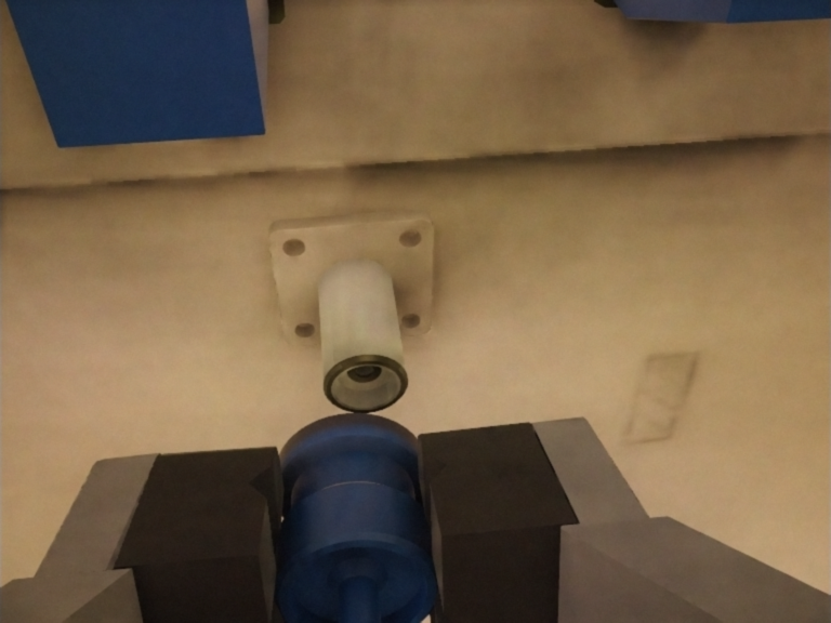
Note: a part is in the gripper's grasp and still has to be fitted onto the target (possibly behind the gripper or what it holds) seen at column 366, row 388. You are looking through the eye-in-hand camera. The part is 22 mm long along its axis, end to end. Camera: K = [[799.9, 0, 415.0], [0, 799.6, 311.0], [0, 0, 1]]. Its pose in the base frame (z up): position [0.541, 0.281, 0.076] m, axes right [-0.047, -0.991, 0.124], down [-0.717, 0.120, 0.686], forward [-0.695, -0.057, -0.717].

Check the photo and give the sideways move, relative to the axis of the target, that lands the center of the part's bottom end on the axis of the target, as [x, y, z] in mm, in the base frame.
[3.8, -2.3, 0.0]
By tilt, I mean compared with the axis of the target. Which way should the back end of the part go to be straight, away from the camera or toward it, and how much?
Away from the camera, 12.5 degrees.
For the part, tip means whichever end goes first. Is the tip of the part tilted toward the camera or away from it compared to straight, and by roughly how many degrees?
Away from the camera, 12.5°
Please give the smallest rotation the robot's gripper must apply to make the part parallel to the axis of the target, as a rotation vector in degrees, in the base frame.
[0, -13, 0]
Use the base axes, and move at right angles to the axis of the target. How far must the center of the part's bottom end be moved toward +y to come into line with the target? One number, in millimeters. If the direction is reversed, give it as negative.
-2
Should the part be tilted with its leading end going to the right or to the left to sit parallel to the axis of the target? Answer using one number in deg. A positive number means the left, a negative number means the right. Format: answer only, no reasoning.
+0.9
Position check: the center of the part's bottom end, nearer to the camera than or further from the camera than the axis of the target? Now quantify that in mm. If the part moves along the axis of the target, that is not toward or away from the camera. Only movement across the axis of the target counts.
further, 4 mm
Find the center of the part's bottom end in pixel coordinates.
[351, 469]
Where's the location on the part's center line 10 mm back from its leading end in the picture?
[355, 549]
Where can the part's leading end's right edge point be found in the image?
[427, 461]
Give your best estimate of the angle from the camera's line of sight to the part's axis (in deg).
42.2 deg
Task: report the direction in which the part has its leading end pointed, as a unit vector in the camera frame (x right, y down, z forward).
[-0.10, -0.51, 0.85]
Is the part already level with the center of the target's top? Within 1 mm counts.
no
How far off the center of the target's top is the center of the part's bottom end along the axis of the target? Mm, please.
7 mm
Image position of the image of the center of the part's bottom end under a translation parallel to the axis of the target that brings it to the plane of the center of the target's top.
[347, 414]
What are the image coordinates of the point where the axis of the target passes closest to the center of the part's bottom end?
[372, 442]
